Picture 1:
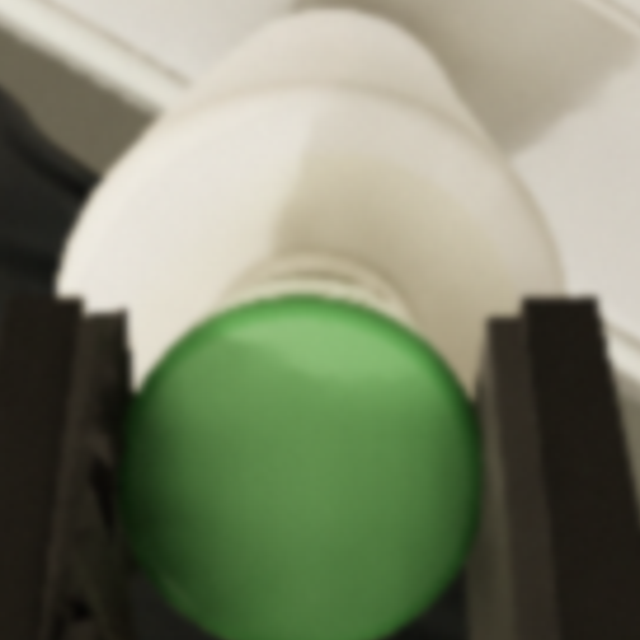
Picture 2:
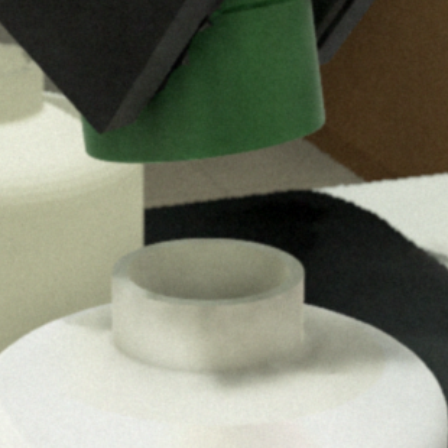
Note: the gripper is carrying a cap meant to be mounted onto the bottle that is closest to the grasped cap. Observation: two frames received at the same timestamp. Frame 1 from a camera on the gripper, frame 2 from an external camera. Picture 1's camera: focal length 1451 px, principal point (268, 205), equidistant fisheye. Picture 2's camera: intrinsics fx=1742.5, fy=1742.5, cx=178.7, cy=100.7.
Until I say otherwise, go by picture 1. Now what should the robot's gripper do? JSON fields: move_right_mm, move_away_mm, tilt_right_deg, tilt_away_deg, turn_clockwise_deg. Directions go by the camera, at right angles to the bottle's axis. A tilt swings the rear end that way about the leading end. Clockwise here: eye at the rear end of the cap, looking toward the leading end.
{"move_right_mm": 0.4, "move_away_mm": 0.2, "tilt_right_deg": 0, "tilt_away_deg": 10, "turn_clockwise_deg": 0}
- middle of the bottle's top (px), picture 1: (311, 380)
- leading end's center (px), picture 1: (303, 433)
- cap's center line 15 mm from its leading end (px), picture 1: (302, 460)
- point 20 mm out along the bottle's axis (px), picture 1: (307, 439)
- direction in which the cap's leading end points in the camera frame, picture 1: [0.03, -0.01, 1.00]
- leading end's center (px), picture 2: (205, 137)
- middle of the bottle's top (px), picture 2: (207, 269)
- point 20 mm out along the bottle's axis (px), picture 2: (208, 127)
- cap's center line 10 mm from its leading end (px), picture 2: (195, 62)
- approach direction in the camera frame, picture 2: [0.00, 0.96, 0.27]
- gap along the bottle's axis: 18.8 mm
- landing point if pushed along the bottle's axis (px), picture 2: (204, 269)
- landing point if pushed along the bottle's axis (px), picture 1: (307, 379)
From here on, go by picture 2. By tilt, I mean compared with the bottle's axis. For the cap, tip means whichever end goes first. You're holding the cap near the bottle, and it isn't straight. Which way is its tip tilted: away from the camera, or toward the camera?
toward
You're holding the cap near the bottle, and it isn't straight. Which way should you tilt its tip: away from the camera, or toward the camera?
away
